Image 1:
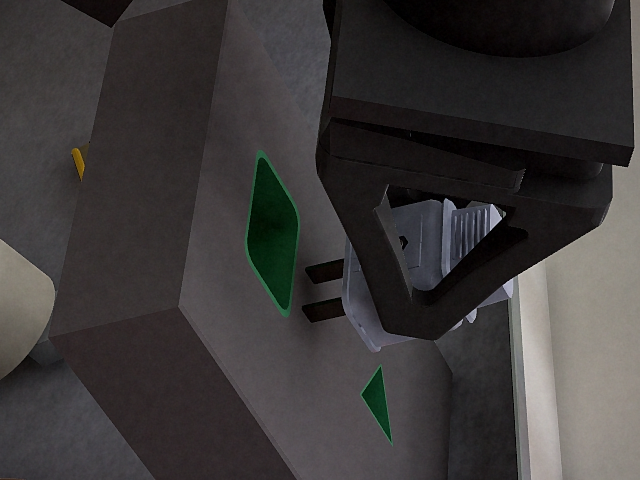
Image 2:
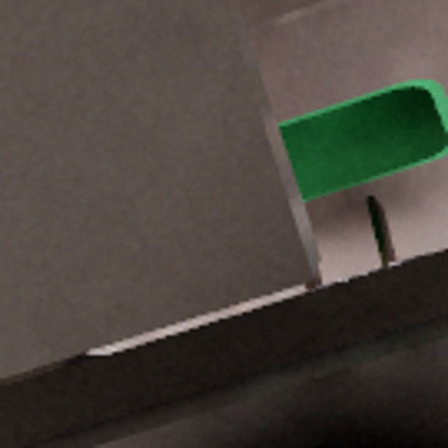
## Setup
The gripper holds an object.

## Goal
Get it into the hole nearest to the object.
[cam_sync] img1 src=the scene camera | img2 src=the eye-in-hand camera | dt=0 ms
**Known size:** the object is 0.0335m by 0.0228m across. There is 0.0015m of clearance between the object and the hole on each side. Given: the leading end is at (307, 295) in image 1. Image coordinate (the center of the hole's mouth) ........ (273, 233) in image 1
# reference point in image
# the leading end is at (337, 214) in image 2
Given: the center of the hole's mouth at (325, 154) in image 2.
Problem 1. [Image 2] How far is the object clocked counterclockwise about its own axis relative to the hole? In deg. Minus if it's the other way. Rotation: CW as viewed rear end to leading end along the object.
3.3

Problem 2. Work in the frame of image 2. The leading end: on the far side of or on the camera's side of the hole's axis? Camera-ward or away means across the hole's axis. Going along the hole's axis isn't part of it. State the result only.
far side

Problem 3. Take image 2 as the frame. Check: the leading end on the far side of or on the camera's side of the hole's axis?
far side

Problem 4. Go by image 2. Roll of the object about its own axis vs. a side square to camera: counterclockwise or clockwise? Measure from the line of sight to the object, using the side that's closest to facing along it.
counterclockwise
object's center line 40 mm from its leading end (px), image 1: (449, 262)
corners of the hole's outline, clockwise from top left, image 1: (259, 149), (299, 215), (287, 317), (245, 251)
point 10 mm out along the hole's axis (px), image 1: (308, 224)
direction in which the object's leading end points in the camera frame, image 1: [-0.91, 0.22, 0.35]
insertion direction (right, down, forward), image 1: [-0.92, 0.22, 0.34]
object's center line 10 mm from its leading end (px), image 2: (350, 269)
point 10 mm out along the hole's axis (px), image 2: (340, 214)
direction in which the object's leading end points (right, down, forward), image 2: [-0.23, -0.85, 0.47]
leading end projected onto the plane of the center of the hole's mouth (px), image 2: (336, 210)
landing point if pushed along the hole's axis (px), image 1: (305, 295)

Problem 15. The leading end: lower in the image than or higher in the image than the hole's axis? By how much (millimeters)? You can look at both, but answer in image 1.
lower, 17.8 mm

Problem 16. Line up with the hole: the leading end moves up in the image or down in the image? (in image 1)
up
